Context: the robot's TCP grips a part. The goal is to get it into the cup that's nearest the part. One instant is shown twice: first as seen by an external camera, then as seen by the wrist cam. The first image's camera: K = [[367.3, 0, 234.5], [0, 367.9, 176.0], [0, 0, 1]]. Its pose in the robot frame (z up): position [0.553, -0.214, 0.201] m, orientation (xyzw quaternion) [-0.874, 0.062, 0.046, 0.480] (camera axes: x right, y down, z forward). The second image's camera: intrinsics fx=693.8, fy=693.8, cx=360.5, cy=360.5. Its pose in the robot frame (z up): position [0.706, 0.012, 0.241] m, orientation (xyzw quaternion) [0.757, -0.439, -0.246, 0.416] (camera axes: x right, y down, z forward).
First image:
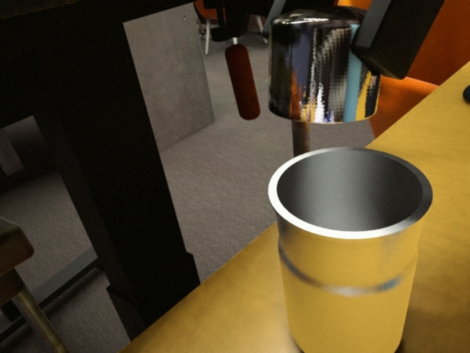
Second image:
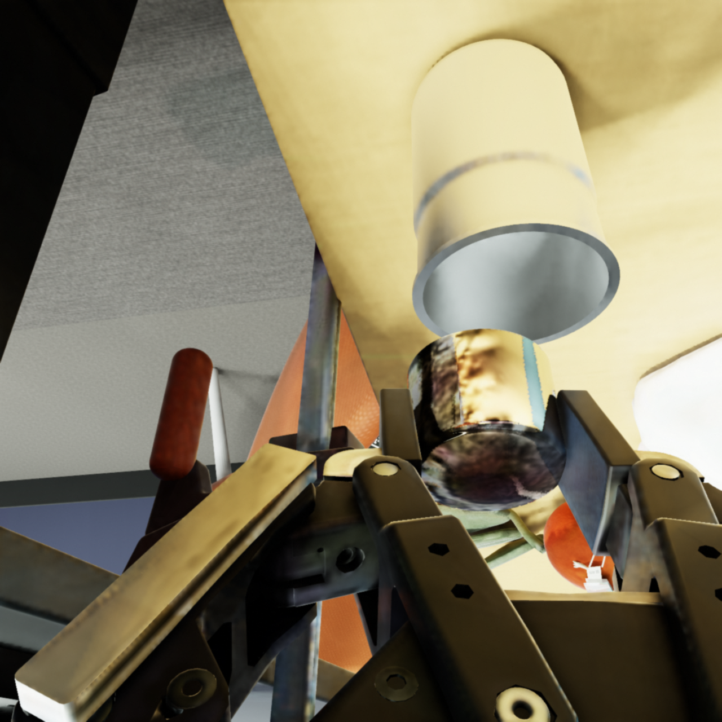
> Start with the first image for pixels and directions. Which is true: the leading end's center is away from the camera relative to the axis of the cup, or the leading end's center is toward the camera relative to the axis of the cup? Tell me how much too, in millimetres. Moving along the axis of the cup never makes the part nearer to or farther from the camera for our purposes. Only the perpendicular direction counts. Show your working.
The first image: leading end at (320, 108), cup at (345, 187)
The second image: leading end at (478, 376), cup at (513, 291)
Let g be the gap along the axis, d the offset away from the first image's camera, and s the offset to the right in the first image
s ≈ -8.9 mm
In the first image it looks 27.7 mm out along the axis: 0.82 g + 0.58 d + 0.02 s = 27.7
In the second image it looks 20.6 mm out along the axis: 0.8 g - 0.53 d - 0.29 s = 20.6
Solving: g = 28.1 mm, d = 8.4 mm
Answer: 8.4 mm away

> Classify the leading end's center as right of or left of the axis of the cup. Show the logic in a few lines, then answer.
Leading end at (320, 108), cup at (345, 187)
Gap along the axis ≈ 28.1 mm
Pushed straight in, it lands at (321, 174)
Its miss has a component of 24.0 px left
Scale that way ≈ 2.68 px/mm
Offset = 24.0 / 2.68 = 9.0 mm
Answer: left

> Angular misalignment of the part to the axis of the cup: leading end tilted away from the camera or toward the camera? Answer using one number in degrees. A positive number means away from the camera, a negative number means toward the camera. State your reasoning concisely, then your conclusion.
Leading end at (320, 108)
30 mm back along its center line: (328, 17)
If it were straight, that would be at (319, 19)
The difference has a component of 3.0 px away from the camera
At about 0.66 px/mm, that's 3.0 / 0.66 = 4.5 mm
Its rear end leans asin(4.5 / 30) = 9° that way, so its leading end points toward the camera
Answer: -9

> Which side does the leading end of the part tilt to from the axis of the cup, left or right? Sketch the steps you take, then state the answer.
Leading end at (320, 108)
30 mm back along its center line: (328, 17)
If it were straight, that would be at (319, 19)
The difference has a component of 8.6 px right
At about 3.25 px/mm, that's 8.6 / 3.25 = 2.6 mm
Its rear end leans asin(2.6 / 30) = 5° that way, so its leading end points left
Answer: left

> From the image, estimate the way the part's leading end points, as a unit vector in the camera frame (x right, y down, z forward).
[0.02, 0.90, 0.43]

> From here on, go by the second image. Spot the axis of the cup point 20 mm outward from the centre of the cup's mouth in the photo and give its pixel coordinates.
(521, 350)

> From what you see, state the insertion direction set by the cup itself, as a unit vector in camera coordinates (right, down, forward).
[0.01, -0.85, 0.53]

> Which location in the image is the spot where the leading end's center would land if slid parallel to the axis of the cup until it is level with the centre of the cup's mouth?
(470, 291)

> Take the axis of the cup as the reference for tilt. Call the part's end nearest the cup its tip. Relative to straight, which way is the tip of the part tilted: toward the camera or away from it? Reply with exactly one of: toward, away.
away

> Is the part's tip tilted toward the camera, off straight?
No.
